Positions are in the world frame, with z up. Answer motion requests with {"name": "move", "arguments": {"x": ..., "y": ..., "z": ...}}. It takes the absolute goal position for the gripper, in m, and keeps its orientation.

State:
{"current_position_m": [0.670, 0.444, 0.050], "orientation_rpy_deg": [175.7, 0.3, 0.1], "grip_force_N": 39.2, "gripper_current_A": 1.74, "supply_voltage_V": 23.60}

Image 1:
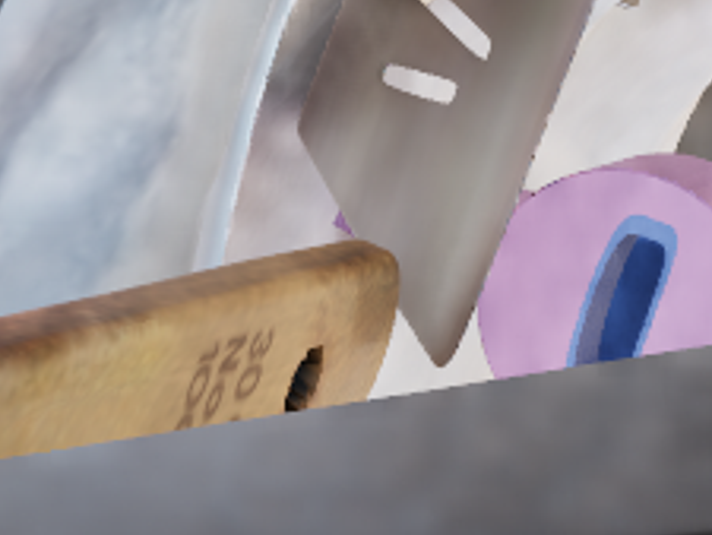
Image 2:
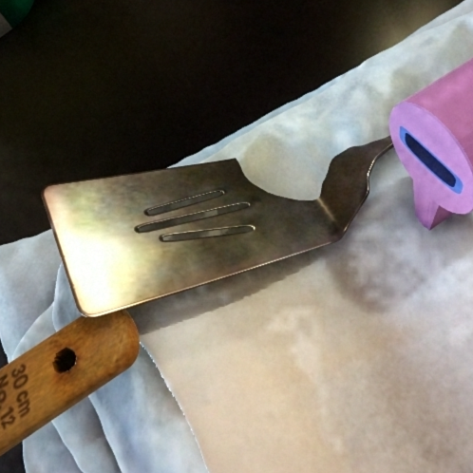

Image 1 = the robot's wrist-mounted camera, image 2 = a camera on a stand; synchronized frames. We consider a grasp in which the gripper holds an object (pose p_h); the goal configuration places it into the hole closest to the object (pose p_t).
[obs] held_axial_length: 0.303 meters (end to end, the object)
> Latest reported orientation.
[175.7, 0.3, 0.1]
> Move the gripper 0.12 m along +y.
{"name": "move", "arguments": {"x": 0.670, "y": 0.564, "z": 0.050}}
